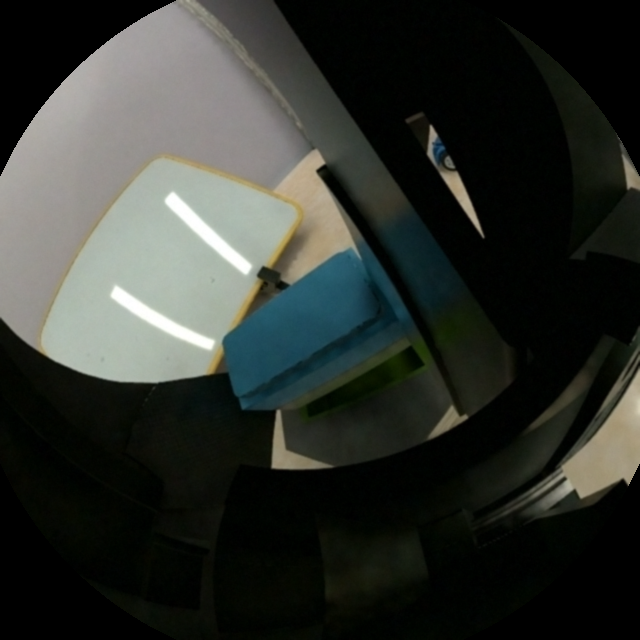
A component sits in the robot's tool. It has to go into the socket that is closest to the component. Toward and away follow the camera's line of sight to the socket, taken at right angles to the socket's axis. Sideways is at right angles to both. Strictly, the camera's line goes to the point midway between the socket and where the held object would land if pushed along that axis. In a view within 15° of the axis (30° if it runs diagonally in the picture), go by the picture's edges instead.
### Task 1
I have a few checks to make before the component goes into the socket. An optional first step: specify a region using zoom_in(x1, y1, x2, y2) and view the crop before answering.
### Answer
zoom_in(240, 230, 530, 520)
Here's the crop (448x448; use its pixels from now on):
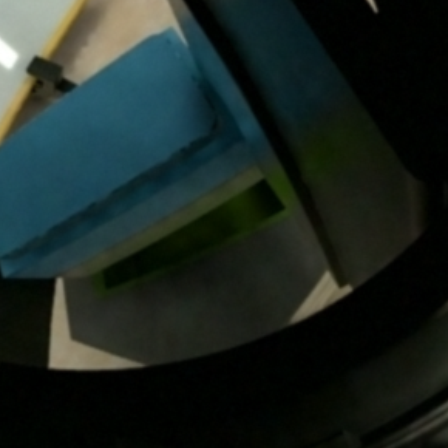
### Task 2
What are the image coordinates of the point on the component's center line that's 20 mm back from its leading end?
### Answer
(120, 173)
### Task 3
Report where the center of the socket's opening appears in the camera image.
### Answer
(177, 211)
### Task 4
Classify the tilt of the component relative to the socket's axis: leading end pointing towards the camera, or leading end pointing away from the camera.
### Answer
Away
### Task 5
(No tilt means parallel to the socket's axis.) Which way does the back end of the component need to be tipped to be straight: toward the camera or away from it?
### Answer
The back end needs to be tipped away from the camera.
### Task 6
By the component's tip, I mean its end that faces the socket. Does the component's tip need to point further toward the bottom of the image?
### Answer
Yes
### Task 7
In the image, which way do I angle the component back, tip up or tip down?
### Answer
Tip down
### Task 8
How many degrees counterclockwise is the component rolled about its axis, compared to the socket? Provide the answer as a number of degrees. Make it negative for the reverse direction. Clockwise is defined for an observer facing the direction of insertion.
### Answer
+4
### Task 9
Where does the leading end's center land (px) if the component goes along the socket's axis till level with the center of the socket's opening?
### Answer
(168, 203)
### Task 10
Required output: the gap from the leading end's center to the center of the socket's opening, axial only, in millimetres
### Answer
13.4
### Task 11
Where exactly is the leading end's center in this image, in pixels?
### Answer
(149, 187)
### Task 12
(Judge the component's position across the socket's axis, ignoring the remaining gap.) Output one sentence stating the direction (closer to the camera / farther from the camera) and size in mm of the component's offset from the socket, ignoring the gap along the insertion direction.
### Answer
The component is 4.8 mm farther from the camera.
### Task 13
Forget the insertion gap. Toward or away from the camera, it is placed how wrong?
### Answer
Too far away from the camera
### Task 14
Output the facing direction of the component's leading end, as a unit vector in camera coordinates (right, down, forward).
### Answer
[0.44, 0.29, 0.85]
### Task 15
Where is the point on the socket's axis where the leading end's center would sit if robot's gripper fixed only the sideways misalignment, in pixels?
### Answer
(158, 196)
